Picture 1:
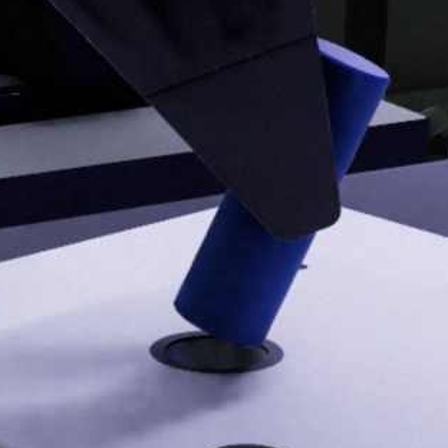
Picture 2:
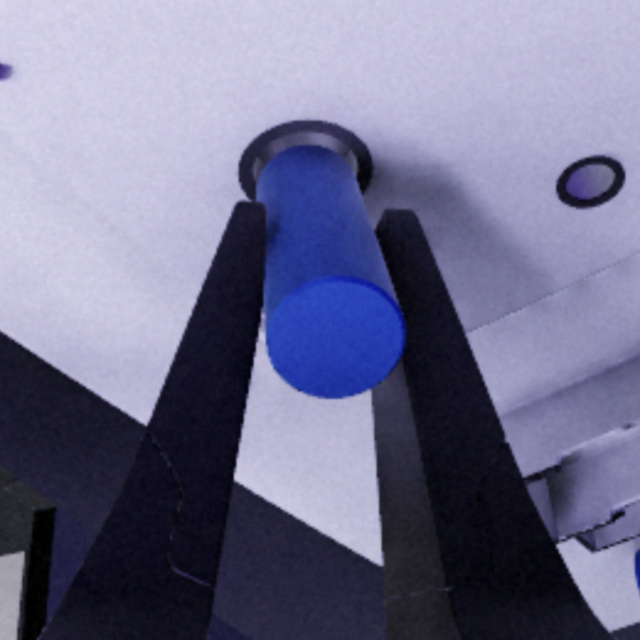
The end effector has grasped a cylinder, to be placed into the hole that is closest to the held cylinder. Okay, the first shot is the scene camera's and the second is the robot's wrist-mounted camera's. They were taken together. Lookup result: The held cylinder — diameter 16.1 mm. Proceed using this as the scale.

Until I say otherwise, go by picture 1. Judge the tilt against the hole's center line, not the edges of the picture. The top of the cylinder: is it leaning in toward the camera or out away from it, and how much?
Out away from the camera, 3.4 degrees

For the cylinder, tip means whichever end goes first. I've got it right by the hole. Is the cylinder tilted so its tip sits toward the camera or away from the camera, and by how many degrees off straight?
Tip toward the camera, 3.4°

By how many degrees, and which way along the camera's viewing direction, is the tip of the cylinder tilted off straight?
3.4° toward the camera

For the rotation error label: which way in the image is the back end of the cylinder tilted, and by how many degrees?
Right, 23.1°
